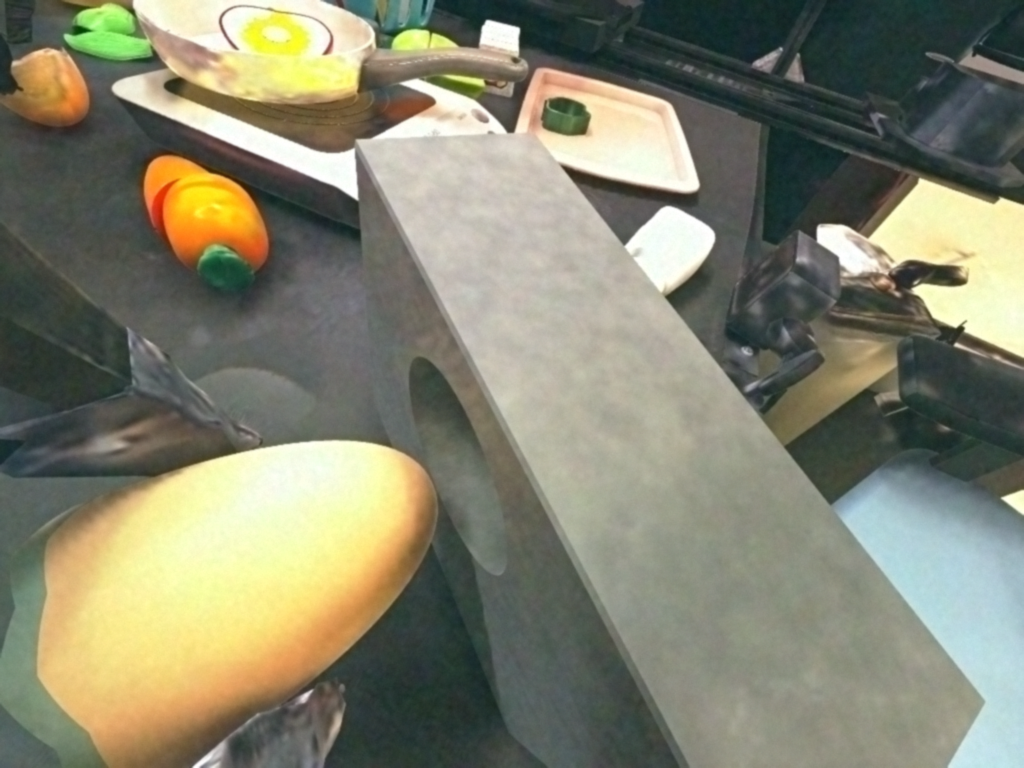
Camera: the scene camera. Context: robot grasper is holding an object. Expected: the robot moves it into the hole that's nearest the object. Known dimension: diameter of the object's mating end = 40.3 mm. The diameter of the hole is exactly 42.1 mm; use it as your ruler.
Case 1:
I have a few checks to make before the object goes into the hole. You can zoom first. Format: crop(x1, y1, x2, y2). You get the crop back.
crop(60, 148, 680, 768)
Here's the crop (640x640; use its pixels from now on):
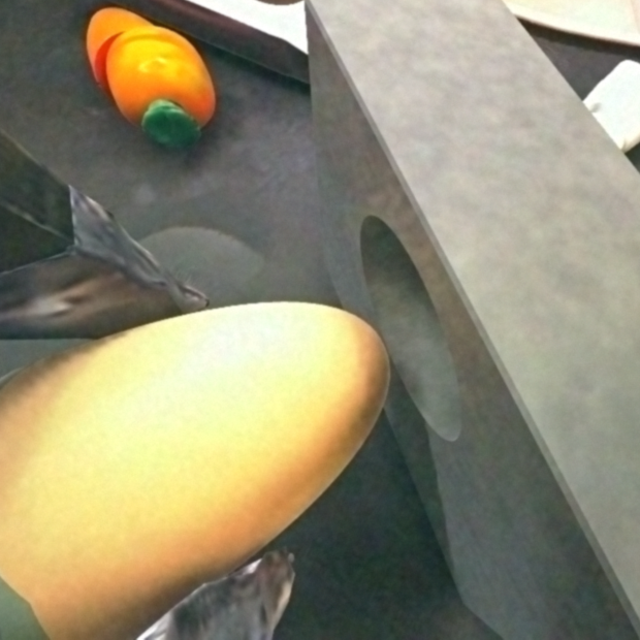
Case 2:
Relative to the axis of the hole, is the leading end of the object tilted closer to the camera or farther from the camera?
closer
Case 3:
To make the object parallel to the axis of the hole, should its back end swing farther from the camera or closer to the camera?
closer
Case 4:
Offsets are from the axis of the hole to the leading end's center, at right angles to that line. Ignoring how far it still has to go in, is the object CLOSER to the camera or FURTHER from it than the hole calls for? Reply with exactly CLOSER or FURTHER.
FURTHER
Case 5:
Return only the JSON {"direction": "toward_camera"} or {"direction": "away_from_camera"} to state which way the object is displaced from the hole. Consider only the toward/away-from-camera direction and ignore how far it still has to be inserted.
{"direction": "away_from_camera"}
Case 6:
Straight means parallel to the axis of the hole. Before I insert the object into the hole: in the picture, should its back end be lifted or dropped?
Lifted
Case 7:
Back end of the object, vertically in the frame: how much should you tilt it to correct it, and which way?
3.6°, up
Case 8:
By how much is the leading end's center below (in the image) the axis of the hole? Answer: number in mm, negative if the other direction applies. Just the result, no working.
1.9
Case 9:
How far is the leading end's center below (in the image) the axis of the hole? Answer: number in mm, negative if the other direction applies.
1.9
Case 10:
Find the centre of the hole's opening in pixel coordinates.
(403, 326)
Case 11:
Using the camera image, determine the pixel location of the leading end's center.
(384, 345)
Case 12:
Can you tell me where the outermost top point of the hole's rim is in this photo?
(362, 221)
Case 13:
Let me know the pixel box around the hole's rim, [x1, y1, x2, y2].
[360, 215, 462, 440]
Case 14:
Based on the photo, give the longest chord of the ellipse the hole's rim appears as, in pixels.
241 px
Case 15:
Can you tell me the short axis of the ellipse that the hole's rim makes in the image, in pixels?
59 px
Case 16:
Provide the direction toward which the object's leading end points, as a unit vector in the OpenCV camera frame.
[0.87, -0.39, 0.29]
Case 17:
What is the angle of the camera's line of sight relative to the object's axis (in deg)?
88.5°
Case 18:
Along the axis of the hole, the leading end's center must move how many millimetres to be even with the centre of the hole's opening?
3.5 mm
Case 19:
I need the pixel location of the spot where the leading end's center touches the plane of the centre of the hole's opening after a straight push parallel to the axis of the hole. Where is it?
(401, 338)
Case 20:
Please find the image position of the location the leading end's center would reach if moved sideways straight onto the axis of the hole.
(385, 334)
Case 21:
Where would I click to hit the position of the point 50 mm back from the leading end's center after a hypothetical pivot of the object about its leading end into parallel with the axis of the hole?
(43, 489)
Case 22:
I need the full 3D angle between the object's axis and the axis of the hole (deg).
9.6°
